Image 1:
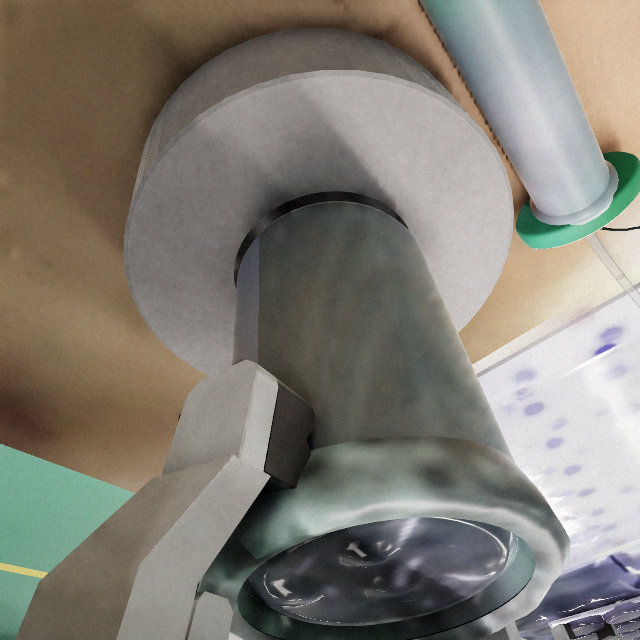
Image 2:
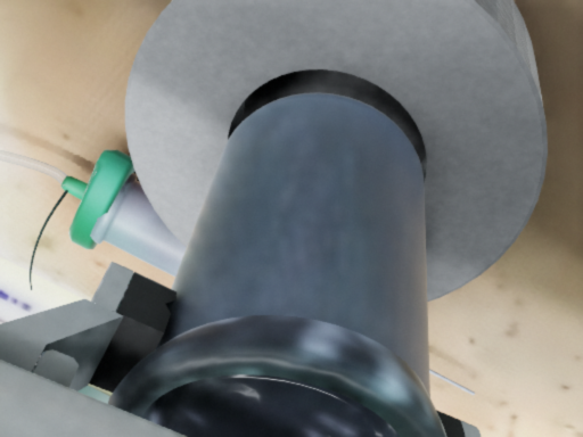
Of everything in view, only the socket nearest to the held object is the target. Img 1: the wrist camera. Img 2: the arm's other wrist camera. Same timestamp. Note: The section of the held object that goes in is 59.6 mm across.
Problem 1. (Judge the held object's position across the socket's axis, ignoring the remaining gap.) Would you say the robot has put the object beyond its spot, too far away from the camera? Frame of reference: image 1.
No

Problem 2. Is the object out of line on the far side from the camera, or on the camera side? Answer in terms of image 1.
On the camera side, 1.3 mm.

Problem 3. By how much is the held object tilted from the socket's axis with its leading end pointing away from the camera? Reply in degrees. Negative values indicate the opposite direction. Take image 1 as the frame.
+3

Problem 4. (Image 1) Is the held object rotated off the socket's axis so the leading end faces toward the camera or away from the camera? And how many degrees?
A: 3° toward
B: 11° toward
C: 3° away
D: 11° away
C

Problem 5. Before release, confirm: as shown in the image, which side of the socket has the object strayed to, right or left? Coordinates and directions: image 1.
Right

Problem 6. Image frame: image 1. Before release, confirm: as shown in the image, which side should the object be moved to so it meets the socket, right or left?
Left

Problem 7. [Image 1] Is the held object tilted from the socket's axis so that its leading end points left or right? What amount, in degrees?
right, 3°

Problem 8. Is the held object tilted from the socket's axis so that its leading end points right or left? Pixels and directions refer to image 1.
right
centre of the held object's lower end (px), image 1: (331, 281)
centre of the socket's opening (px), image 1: (326, 273)
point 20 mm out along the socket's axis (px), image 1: (336, 314)
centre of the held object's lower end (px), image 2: (321, 178)
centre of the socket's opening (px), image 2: (324, 162)
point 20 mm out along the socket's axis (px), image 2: (312, 200)
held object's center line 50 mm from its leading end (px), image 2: (301, 297)
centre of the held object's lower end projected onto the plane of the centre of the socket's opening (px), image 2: (324, 167)
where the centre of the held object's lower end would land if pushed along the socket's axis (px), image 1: (328, 270)
